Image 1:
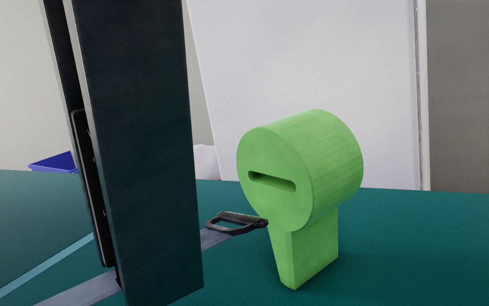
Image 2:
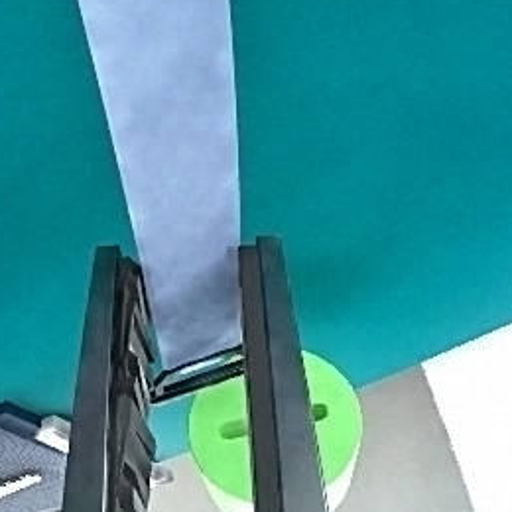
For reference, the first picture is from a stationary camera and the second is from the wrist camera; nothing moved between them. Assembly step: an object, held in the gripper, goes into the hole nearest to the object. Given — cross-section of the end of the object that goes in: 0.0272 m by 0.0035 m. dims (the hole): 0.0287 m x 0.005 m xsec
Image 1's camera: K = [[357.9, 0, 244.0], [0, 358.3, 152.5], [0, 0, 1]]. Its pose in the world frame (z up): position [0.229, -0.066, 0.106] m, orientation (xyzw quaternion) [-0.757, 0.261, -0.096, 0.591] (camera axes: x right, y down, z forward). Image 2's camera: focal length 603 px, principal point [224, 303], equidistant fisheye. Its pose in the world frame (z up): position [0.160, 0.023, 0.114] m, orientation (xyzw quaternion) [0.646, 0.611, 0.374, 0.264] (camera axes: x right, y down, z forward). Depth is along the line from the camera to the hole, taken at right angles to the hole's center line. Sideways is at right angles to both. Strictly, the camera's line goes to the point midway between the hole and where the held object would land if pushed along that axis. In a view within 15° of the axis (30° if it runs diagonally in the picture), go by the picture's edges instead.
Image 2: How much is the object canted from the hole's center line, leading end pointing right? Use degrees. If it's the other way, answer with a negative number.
-1.8
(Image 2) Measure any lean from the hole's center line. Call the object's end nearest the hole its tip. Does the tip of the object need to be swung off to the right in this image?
Yes.
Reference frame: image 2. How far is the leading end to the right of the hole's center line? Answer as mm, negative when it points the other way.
-14
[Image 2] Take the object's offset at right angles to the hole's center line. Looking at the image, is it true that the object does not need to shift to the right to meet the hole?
No
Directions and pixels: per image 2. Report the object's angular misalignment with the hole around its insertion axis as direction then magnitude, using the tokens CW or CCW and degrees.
CCW 10.3
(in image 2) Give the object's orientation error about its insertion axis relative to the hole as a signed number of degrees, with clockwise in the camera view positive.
-10.3°
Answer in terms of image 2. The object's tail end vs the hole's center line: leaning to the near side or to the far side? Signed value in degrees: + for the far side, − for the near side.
-0.9
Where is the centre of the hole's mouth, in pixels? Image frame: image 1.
[270, 180]
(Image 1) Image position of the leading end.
[246, 216]
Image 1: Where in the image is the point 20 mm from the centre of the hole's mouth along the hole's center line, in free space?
[231, 199]
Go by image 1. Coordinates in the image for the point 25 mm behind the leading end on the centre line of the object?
[180, 248]
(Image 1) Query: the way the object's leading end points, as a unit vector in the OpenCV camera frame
[0.79, -0.28, 0.55]
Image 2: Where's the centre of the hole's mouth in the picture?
[274, 421]
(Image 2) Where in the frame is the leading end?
[206, 385]
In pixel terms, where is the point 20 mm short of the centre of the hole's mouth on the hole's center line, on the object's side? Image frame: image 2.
[270, 386]
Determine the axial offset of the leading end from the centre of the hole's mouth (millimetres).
25
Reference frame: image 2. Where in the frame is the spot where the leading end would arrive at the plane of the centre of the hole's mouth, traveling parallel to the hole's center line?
[219, 428]
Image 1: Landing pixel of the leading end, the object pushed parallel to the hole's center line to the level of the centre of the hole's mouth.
[295, 190]
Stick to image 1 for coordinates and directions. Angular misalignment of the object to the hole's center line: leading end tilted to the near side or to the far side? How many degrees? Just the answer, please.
1.2° to the near side
